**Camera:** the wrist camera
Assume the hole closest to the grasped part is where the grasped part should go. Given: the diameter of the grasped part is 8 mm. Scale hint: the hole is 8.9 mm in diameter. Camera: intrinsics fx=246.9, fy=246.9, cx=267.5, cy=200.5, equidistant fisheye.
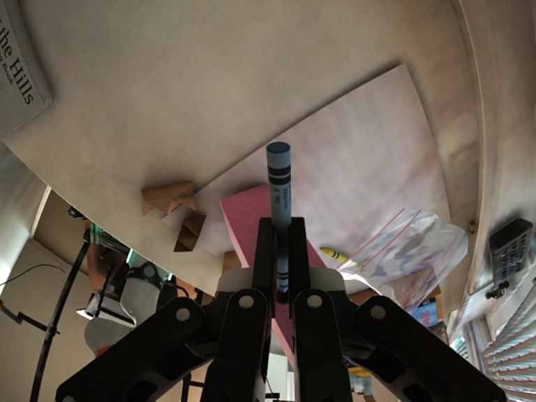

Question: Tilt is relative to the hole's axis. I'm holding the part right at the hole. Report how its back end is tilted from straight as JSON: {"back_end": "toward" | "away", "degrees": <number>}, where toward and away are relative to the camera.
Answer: {"back_end": "away", "degrees": 5.3}
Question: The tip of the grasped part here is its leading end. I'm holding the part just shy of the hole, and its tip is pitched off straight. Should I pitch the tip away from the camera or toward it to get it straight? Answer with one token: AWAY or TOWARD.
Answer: AWAY
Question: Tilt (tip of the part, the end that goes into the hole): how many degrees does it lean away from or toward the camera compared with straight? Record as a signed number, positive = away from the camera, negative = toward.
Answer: -5.3°
